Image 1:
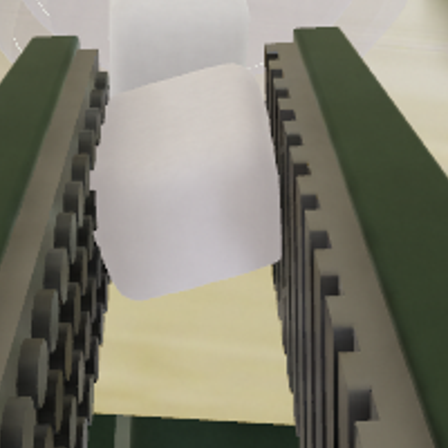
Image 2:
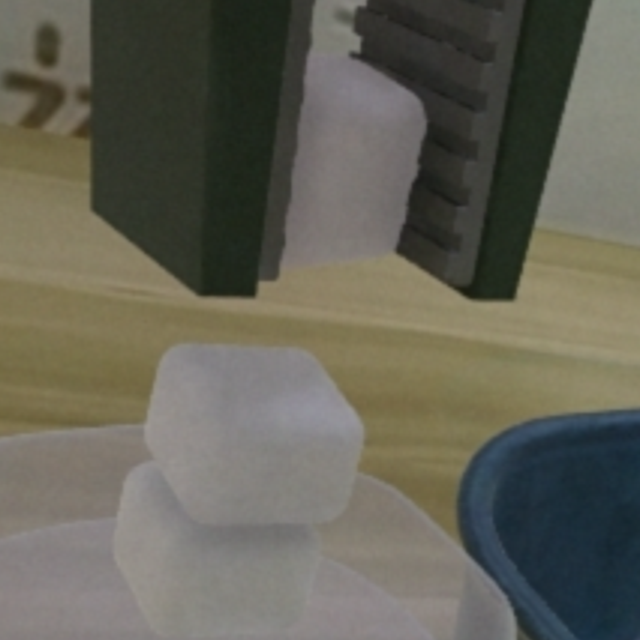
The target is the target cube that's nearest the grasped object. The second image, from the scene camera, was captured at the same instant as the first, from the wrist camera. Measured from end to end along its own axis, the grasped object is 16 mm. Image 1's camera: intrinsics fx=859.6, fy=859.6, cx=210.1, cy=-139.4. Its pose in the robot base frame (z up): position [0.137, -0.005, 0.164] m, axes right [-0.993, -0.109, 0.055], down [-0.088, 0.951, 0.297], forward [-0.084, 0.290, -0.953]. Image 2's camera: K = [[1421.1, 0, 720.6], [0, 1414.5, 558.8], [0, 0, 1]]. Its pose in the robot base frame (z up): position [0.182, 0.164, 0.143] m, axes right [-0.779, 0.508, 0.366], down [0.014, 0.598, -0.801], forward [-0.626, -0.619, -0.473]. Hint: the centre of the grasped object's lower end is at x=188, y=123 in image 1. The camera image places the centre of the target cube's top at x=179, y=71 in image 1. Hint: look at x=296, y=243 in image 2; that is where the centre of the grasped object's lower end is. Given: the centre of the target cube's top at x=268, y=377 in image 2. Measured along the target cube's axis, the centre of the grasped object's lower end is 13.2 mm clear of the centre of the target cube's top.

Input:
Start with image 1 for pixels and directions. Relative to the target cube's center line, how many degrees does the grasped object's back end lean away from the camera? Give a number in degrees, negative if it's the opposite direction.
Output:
-1

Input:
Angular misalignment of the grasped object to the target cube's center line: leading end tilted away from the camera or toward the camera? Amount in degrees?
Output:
Away, 1 degree

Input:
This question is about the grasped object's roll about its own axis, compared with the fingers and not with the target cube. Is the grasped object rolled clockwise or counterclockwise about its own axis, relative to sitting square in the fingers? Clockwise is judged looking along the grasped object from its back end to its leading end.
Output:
Counterclockwise

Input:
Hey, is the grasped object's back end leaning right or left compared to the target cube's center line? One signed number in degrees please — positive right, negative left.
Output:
-1

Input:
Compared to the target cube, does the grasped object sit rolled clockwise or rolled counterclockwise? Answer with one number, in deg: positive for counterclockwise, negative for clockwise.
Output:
20

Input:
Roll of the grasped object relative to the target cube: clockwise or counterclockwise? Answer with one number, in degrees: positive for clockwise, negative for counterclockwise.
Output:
-20

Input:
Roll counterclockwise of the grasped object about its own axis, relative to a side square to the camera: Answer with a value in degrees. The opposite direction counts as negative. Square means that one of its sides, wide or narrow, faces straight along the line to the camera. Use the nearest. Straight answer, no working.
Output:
17

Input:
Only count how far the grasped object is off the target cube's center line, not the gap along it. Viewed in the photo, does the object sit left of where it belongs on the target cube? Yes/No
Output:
No

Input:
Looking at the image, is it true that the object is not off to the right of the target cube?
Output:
No

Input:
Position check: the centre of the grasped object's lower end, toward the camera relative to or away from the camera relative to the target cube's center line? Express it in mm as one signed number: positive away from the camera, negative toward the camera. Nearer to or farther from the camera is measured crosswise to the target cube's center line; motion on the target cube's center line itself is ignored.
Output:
-2.1

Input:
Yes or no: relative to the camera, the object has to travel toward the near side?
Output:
No
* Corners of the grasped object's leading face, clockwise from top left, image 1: x=94, y=91, x=246, y=49, x=279, y=153, x=132, y=193
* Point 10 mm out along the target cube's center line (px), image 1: x=181, y=122
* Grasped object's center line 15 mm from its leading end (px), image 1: x=188, y=225
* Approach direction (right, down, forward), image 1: [-0.05, -0.30, 0.95]
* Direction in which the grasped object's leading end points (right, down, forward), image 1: [-0.03, -0.27, 0.96]
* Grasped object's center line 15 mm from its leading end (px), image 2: x=328, y=86
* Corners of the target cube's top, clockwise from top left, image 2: x=165, y=332, x=312, y=342, x=371, y=421, x=217, y=417
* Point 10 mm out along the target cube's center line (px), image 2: x=291, y=284
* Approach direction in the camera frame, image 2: [-0.37, 0.80, 0.47]
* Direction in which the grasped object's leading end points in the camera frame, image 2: [-0.33, 0.81, 0.48]
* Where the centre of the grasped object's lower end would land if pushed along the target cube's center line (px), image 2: x=265, y=365
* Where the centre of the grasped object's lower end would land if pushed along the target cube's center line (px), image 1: x=184, y=55

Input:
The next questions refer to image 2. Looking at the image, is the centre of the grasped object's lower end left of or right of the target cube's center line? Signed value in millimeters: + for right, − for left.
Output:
-0.5
